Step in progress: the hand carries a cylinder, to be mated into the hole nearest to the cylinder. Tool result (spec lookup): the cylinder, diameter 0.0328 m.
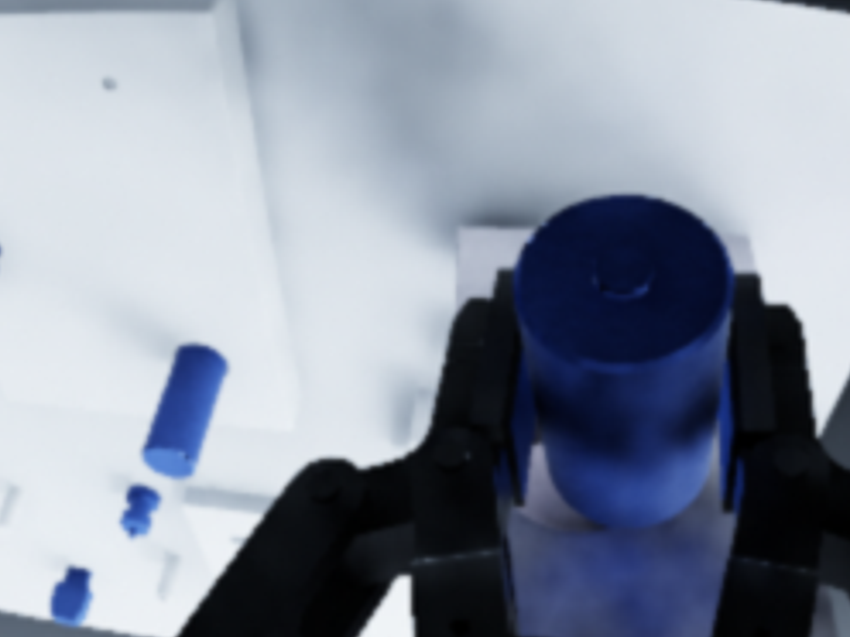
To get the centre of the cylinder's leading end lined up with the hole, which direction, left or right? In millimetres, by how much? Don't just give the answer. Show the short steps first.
Leading end at (628, 453), hole at (576, 460)
Gap along the axis ≈ 5.5 mm
Pushed straight in, it lands at (625, 468)
Its miss has a component of 49.9 px right
Scale that way ≈ 4.93 px/mm
Offset = 49.9 / 4.93 = 10.1 mm
Final answer: left, 10.1 mm

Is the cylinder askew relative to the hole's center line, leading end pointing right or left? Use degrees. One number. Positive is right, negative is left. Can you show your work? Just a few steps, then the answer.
Leading end at (628, 453)
50 mm back along its center line: (624, 312)
If it were straight, that would be at (667, 277)
The difference has a component of 36.5 px left
At about 6.35 px/mm, that's 36.5 / 6.35 = 5.7 mm
Its rear end leans asin(5.7 / 50) = 7° that way, so its leading end points right
Final answer: 7

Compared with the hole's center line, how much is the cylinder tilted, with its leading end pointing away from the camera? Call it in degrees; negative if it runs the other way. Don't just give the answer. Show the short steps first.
Leading end at (628, 453)
50 mm back along its center line: (624, 312)
If it were straight, that would be at (667, 277)
The difference has a component of 37.6 px closer to the camera
At about 4.55 px/mm, that's 37.6 / 4.55 = 8.3 mm
Its rear end leans asin(8.3 / 50) = 10° that way, so its leading end points farther from the camera
Final answer: 10
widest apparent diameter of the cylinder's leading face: 165 px
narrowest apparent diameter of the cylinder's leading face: 147 px
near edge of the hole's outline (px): (561, 530)
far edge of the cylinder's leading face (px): (639, 382)
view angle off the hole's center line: 34 degrees
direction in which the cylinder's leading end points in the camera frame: [0.05, 0.50, 0.87]
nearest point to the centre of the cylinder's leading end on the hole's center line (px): (578, 445)
